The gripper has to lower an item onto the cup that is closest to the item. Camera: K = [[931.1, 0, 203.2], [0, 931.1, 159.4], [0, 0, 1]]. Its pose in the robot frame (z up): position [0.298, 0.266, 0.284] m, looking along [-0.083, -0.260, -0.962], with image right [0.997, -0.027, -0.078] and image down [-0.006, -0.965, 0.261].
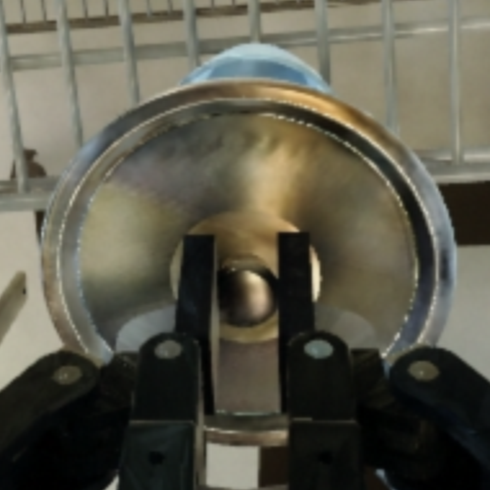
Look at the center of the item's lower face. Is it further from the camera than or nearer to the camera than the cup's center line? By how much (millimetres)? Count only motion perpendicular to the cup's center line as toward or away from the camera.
further, 26.8 mm
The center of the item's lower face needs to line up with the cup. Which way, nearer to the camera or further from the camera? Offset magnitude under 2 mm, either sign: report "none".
nearer
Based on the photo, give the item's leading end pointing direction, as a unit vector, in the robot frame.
[-0.01, 0.10, -1.00]
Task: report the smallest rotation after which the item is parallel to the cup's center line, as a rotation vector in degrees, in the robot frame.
[-5, -1, 0]
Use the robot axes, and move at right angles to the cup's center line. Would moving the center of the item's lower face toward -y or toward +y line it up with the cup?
+y
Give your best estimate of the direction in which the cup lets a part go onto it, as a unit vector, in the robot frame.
[0.00, 0.00, -1.00]
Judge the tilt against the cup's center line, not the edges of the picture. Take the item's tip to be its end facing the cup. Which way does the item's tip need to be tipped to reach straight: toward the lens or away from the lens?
Away from the lens, by 5.4°.
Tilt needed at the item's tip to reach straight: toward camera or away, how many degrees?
Away, 5.4°
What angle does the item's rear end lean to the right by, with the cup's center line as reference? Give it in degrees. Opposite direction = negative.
1.3
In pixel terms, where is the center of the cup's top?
[252, 155]
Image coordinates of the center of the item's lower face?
[245, 270]
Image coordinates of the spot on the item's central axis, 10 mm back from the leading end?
[244, 290]
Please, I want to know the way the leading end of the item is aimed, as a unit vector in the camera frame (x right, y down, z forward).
[0.06, -0.35, 0.93]
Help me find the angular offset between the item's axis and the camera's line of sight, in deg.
27.4 degrees
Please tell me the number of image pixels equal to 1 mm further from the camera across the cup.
4.0
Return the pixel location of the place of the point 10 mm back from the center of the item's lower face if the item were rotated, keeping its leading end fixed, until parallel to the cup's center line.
[243, 286]
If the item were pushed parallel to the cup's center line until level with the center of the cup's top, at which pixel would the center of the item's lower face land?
[246, 259]
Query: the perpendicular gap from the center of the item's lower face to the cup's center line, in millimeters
26.9 mm
